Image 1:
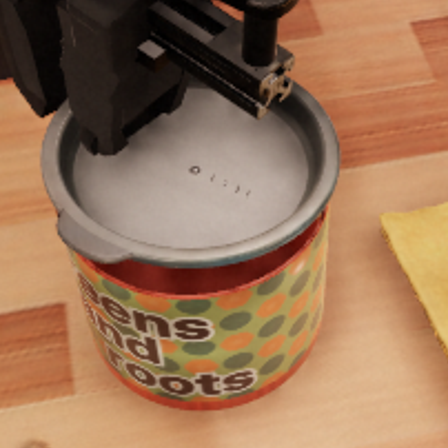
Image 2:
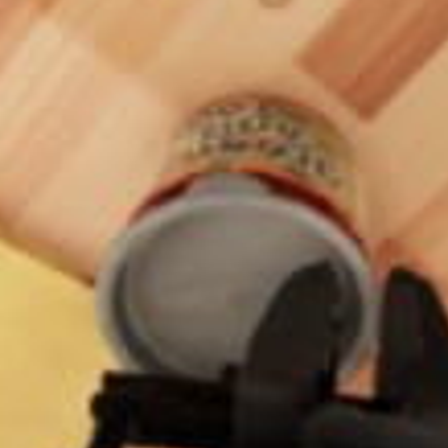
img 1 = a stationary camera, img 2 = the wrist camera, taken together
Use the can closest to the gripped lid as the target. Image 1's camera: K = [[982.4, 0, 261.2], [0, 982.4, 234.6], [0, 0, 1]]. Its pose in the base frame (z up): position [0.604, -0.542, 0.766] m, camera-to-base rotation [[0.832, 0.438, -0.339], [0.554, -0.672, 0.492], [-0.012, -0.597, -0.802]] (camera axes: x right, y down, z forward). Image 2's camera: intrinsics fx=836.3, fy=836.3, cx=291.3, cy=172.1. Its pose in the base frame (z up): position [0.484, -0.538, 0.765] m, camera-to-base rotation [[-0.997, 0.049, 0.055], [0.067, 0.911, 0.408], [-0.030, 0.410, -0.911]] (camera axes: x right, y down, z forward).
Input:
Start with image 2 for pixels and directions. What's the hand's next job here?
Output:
Swing the gripped lid's back end 5 deg toward the camera, pivoting on its leading end. Then slide it straight in.

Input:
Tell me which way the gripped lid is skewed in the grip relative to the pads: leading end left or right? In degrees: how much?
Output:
Unclear from this view: probably between 27 deg left and 7 deg right. A closer look or another angle would help.
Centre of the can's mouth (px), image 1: (193, 183)
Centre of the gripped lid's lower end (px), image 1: (192, 167)
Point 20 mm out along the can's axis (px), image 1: (187, 124)
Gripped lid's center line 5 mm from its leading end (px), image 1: (191, 152)
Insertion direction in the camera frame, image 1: [0.01, 0.60, 0.80]
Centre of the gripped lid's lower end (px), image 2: (239, 297)
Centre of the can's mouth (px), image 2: (241, 284)
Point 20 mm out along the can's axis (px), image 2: (234, 332)
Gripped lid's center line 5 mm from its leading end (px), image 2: (237, 311)
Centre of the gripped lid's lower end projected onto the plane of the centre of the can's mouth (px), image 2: (241, 285)
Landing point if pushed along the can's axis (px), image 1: (193, 183)
